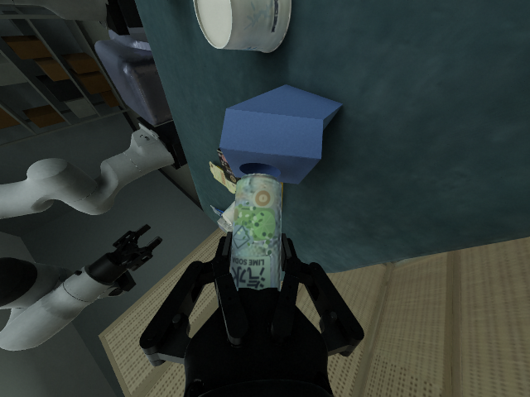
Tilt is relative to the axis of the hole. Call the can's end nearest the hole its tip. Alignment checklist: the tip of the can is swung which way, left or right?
left

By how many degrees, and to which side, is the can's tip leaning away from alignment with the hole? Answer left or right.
4 degrees, left

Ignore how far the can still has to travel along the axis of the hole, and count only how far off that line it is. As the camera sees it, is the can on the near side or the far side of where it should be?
the near side
